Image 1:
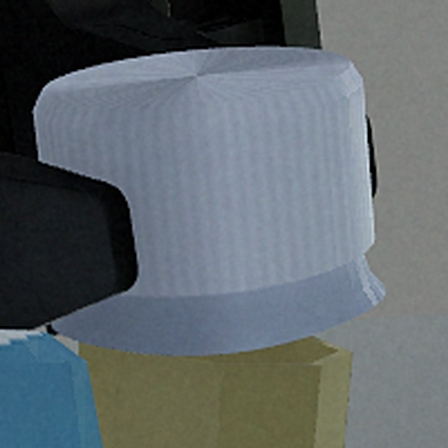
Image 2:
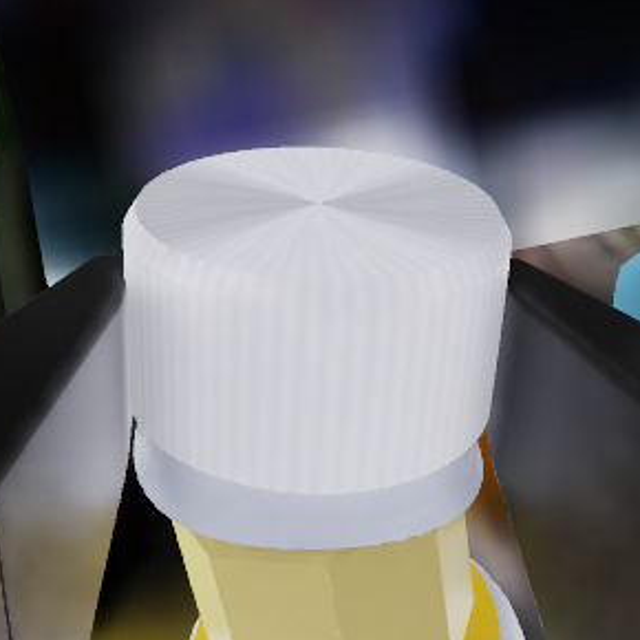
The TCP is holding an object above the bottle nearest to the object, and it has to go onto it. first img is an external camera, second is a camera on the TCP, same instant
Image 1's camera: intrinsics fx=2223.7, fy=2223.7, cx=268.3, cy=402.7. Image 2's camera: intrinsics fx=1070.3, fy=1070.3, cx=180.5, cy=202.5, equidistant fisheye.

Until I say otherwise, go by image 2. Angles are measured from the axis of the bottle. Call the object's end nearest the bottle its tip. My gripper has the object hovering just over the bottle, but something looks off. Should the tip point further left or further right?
Further right.
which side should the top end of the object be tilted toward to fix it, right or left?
left
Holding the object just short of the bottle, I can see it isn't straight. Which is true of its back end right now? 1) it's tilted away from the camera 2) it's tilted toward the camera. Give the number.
2
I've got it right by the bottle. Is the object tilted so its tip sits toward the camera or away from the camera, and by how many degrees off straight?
Tip away from the camera, 2°
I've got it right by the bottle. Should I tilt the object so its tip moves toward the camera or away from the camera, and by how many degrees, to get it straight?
Tip toward the camera, 2°
